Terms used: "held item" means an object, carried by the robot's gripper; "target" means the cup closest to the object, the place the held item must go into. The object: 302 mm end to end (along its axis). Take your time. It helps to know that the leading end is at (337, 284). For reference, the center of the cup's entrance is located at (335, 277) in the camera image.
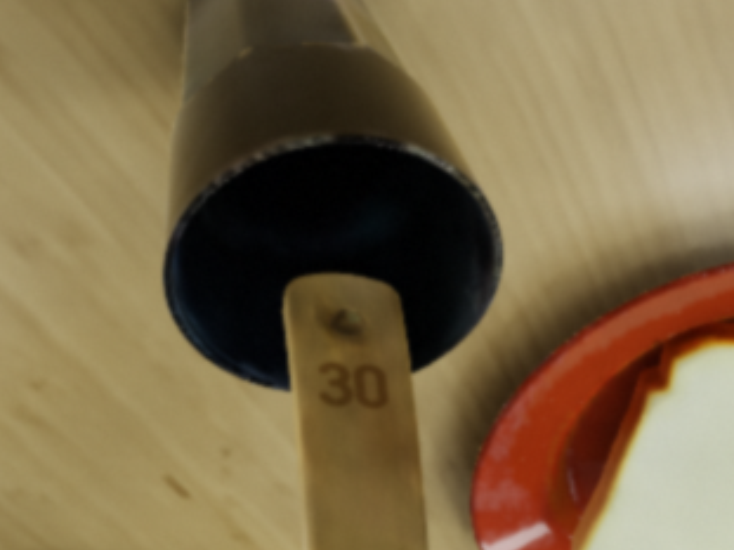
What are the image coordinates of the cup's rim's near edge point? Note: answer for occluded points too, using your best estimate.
(305, 147)
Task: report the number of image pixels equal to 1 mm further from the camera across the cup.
3.3
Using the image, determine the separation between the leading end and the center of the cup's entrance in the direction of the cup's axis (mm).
11
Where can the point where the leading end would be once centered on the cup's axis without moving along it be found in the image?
(342, 308)
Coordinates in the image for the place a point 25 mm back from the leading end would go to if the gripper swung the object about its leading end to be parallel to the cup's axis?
(354, 362)
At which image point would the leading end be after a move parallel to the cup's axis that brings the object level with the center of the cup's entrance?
(330, 253)
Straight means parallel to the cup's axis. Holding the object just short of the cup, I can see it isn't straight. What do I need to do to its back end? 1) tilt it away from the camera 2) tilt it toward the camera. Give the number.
2
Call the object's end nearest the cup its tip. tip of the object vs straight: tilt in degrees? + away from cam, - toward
-2.8°
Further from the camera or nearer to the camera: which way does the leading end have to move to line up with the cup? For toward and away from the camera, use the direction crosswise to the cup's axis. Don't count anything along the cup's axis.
Further
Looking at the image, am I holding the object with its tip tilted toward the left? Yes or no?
No
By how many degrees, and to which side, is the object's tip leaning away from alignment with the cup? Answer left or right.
4.5 degrees, right
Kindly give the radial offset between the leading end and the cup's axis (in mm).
7
